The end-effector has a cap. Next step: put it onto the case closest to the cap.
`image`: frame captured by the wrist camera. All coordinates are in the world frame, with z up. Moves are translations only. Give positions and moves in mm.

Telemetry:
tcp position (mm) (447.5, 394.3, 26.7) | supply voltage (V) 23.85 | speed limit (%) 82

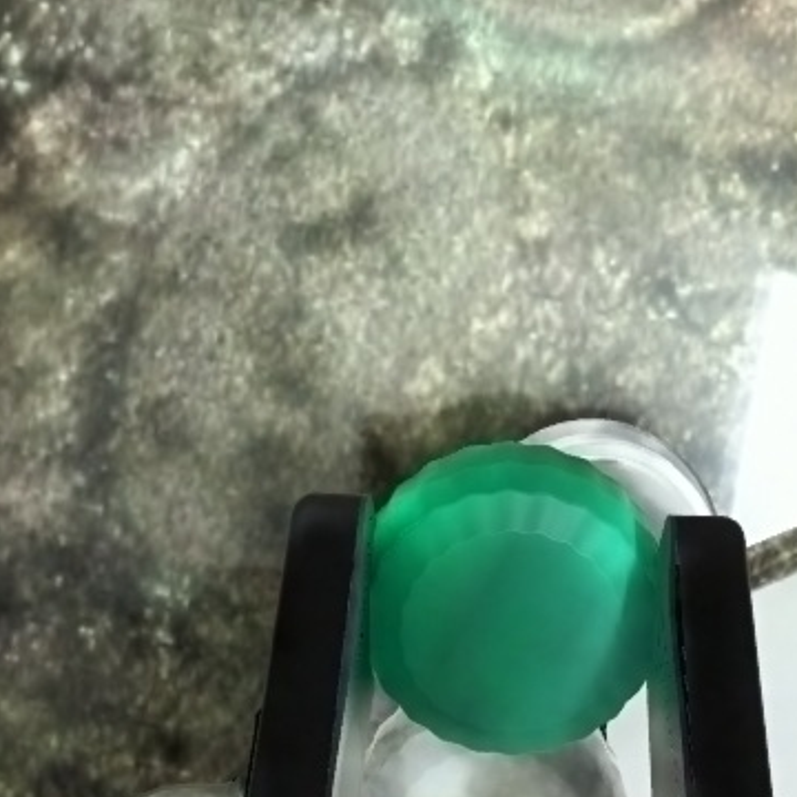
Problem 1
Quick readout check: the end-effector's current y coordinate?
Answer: 394.3
